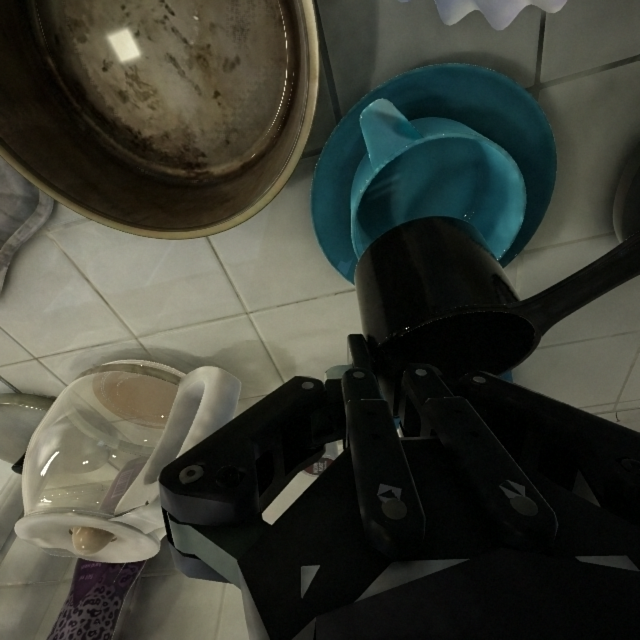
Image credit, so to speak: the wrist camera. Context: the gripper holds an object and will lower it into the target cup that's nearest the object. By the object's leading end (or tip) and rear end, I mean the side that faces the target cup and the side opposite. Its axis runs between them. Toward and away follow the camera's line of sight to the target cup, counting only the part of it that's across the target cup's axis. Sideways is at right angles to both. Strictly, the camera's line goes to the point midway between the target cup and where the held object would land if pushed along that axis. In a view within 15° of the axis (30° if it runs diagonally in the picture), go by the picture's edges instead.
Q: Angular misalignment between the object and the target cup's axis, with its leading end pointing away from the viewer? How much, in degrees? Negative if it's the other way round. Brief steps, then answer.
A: If it were straight, the object would be seen about 35° from end-on
It's seen about 49° from end-on
Its rear end leans 49 - 35 = 14° away from the viewer, so its leading end points toward the viewer
Answer: -14

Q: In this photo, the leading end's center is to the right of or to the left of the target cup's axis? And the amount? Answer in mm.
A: Left, 17.3 mm

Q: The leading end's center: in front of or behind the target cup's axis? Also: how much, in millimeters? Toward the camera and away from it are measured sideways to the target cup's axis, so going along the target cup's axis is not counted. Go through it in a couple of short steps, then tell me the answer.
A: Leading end at x=416, y=265, target cup at x=436, y=226
Gap along the axis ≈ 15.2 mm
Pushed straight in, it lands at x=411, y=250
Its miss has a component of 12.3 px away from the viewer
Scale that way ≈ 1.5 px/mm
Offset = 12.3 / 1.5 = 8.2 mm
Answer: Behind, 8.2 mm
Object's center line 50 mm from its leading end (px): x=443, y=341
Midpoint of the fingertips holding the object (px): x=368, y=353
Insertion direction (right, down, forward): [0.01, -0.66, 0.75]
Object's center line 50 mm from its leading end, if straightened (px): x=438, y=326
